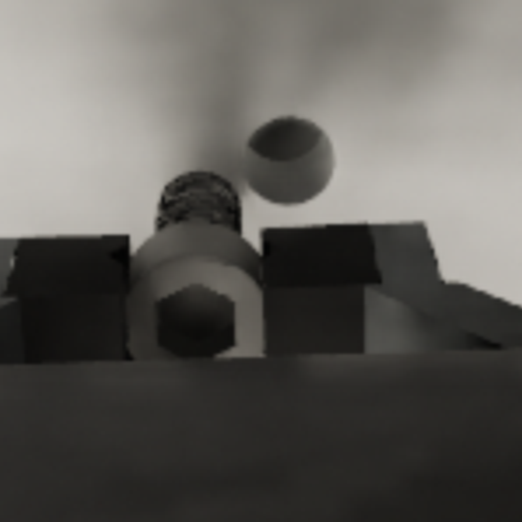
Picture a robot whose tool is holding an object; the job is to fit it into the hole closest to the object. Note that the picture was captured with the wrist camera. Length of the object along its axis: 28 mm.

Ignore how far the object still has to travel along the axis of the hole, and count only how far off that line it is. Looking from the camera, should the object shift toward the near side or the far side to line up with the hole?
Near side
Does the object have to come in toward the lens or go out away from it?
in
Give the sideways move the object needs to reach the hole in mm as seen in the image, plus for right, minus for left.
+9.3 mm
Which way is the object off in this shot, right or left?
It's off to the left.
